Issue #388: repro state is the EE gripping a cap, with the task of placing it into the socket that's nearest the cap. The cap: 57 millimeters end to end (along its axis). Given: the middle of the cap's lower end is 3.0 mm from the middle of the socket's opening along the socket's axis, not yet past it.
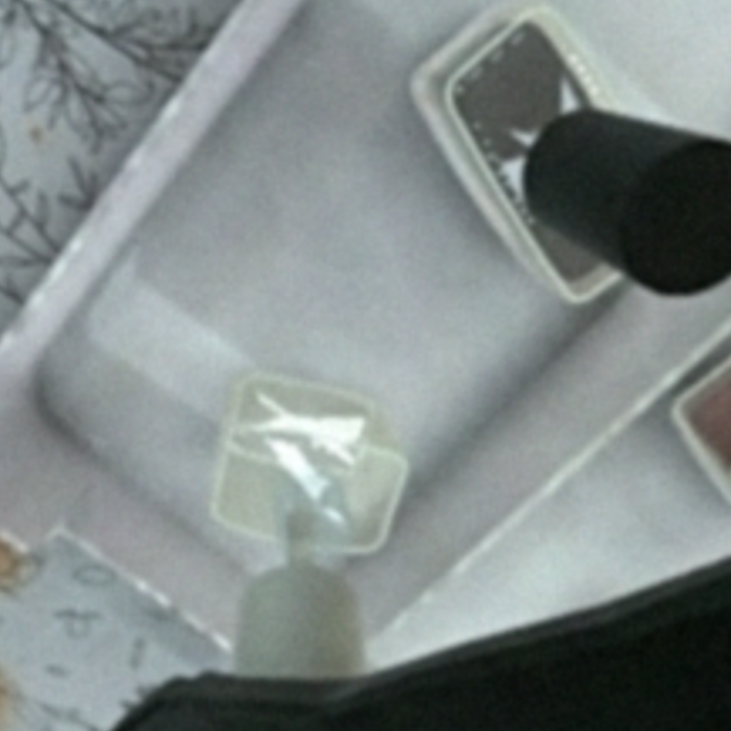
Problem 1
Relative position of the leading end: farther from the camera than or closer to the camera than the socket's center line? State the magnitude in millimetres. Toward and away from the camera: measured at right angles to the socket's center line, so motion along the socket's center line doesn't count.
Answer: closer, 5.9 mm
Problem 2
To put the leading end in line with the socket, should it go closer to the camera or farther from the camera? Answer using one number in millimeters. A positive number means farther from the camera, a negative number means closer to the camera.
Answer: +5.9
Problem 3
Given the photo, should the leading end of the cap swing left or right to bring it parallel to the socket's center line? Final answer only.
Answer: left
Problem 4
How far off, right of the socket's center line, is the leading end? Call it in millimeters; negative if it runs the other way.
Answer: -1.5
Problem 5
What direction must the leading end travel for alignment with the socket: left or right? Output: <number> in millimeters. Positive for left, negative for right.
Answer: -1.5
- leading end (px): (301, 512)
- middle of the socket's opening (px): (314, 537)
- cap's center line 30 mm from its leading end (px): (299, 631)
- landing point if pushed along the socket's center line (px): (300, 503)
